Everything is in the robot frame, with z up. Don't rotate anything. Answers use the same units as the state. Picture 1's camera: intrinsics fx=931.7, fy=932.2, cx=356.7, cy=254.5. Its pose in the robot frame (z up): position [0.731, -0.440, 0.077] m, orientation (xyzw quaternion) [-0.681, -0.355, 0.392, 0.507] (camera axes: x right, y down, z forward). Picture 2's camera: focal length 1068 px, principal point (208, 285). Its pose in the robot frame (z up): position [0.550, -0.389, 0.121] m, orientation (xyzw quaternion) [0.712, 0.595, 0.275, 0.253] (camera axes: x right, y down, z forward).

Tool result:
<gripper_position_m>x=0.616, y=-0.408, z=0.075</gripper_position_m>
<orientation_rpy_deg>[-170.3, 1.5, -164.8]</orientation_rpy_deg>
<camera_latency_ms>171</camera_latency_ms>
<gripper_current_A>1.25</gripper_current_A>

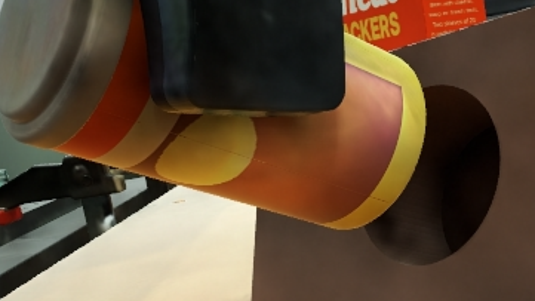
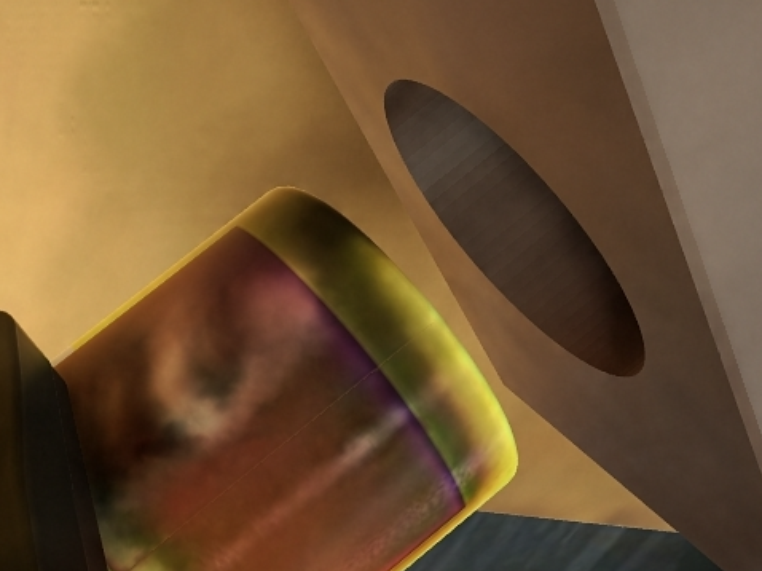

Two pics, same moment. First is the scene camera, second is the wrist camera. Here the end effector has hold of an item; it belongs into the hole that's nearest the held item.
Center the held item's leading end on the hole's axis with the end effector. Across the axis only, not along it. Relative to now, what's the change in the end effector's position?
x=0.002, y=0.000, z=-0.002

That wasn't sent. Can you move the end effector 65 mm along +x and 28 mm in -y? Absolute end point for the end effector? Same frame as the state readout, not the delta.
x=0.681, y=-0.436, z=0.075
